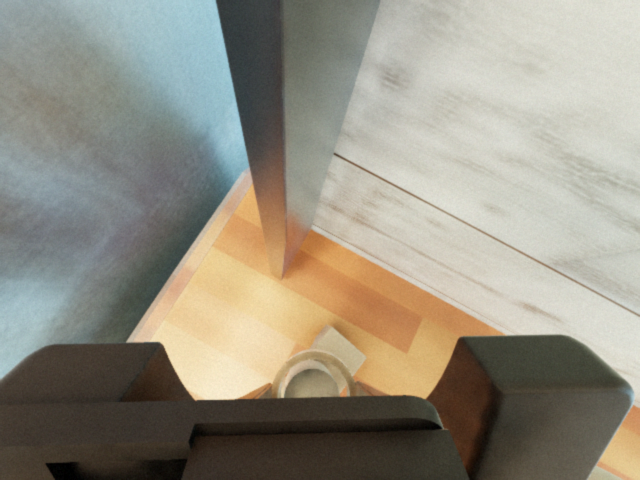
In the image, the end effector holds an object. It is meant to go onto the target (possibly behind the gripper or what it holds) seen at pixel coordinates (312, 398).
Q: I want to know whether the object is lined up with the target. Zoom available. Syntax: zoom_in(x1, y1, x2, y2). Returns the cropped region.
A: zoom_in(240, 320, 390, 470)
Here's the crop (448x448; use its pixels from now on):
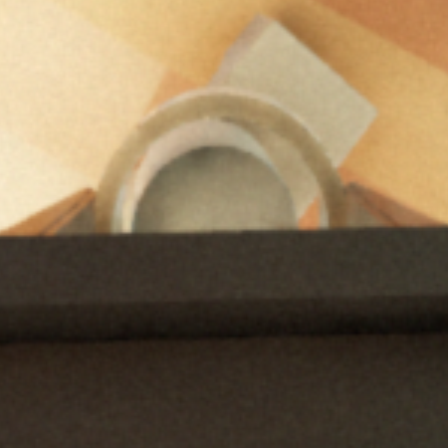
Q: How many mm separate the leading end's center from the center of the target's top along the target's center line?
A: 3.4 mm
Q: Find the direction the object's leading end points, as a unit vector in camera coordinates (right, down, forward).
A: [-0.02, 0.26, 0.96]
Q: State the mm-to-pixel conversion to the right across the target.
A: 5.8
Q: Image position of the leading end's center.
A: (220, 212)
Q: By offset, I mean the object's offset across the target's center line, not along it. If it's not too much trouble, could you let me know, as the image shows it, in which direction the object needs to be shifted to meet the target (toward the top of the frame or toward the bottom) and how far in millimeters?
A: Toward the bottom of the frame, 4.4 mm
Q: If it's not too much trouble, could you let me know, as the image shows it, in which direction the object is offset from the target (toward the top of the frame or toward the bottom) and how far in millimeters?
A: Toward the top of the frame, 4.4 mm
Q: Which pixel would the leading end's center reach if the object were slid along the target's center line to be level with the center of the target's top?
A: (219, 207)
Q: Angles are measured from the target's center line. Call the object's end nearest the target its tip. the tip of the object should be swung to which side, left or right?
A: left
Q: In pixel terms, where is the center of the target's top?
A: (215, 235)
